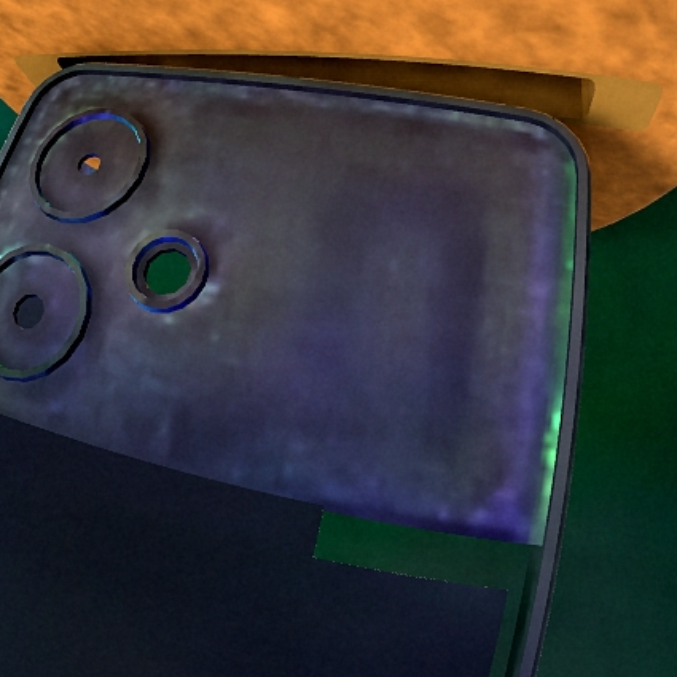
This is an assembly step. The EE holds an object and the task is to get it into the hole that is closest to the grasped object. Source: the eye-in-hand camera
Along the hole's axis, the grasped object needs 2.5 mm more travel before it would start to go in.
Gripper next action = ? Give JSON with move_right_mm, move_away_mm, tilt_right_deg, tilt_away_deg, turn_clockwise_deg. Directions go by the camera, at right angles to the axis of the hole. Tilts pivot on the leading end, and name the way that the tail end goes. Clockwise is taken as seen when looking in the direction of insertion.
{"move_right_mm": 0.0, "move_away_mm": 0.4, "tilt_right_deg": 1, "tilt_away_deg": 0, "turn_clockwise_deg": -4}
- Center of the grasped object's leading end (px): [294, 89]
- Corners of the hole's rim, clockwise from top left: [53, 57], [598, 79], [586, 120], [77, 90]
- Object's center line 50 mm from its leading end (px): [188, 476]
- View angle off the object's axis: 54°
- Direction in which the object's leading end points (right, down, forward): [0.21, -0.90, 0.38]
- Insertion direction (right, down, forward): [0.19, -0.90, 0.39]
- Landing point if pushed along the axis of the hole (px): [299, 74]
